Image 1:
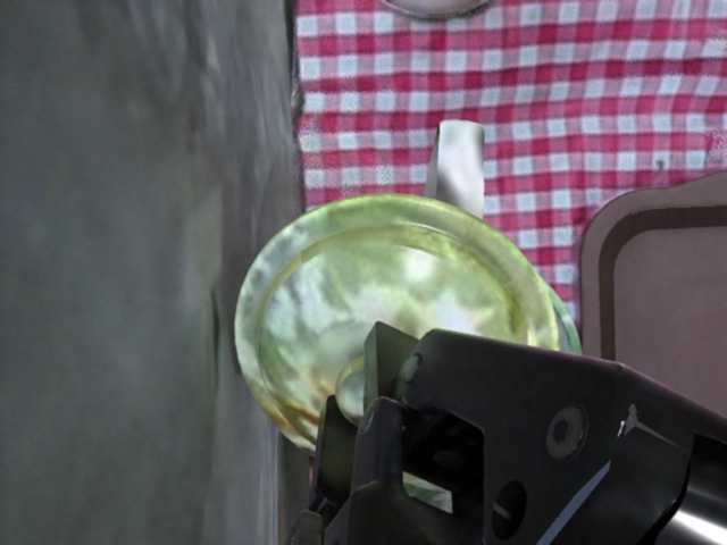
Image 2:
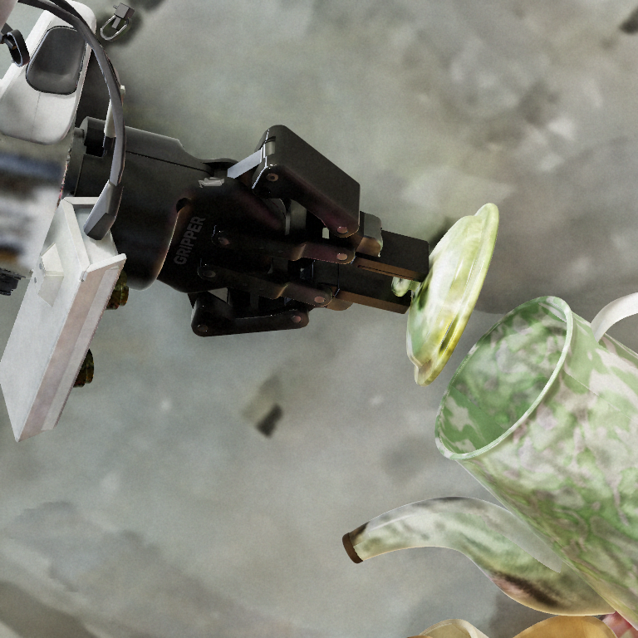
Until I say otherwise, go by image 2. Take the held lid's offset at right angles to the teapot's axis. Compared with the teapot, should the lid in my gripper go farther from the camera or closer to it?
It should go closer to the camera.
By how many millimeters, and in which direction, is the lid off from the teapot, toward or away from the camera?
19 mm away from the camera
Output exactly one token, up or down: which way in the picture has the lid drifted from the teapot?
up
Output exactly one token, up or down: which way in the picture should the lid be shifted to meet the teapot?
down
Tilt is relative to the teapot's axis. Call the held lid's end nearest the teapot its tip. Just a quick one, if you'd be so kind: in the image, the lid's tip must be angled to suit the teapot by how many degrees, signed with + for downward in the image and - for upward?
+16.2°
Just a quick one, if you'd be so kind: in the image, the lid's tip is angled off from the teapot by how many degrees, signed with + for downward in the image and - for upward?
-16.2°
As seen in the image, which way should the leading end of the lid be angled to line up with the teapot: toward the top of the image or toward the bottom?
bottom
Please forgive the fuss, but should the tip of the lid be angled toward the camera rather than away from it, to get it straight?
No
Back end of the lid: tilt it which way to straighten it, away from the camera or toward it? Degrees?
Toward the camera, 12.6°
